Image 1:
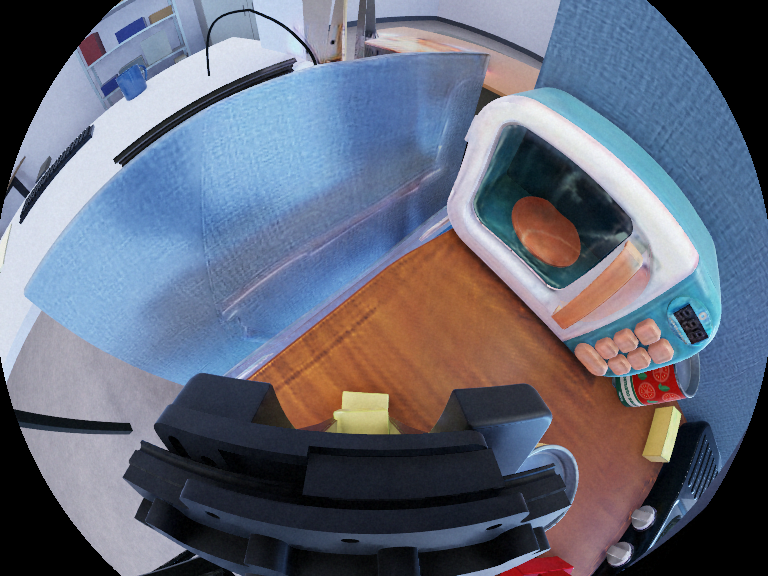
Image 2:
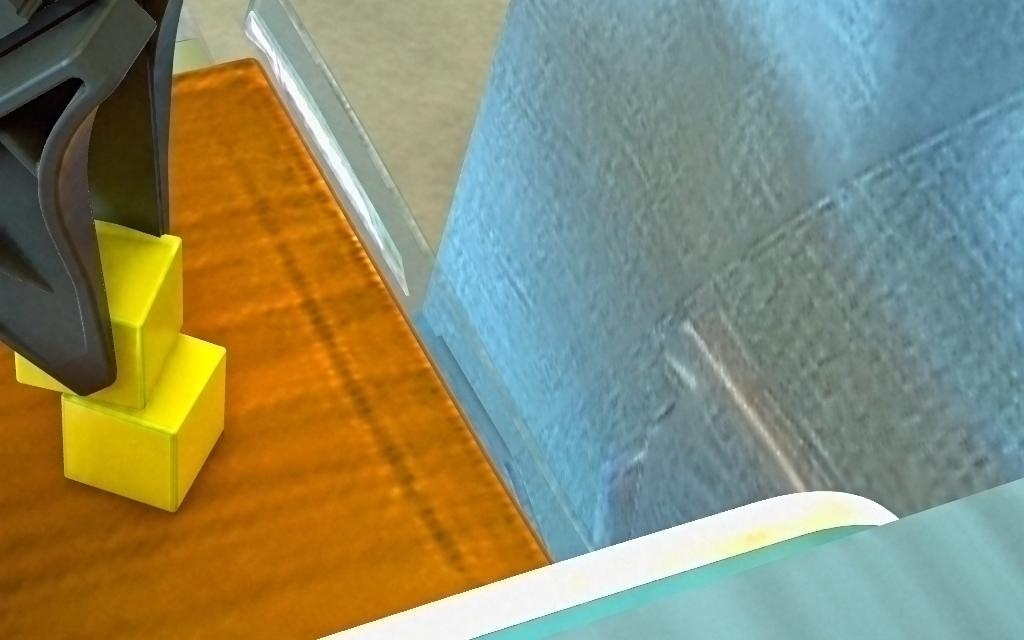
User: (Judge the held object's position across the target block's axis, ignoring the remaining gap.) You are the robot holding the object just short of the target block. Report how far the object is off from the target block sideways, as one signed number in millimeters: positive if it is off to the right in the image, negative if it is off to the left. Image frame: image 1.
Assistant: -0.7 mm
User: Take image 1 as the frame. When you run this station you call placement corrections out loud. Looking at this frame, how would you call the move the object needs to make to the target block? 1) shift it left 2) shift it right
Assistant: 2
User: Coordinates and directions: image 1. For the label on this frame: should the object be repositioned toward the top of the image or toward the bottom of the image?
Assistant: Top
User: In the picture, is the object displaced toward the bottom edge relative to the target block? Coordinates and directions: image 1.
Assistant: Yes
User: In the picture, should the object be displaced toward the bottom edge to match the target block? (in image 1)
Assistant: No
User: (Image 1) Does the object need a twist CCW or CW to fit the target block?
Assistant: It needs a 6.7° twist CW.
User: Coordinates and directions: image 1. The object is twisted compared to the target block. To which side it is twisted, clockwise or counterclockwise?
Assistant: Counterclockwise
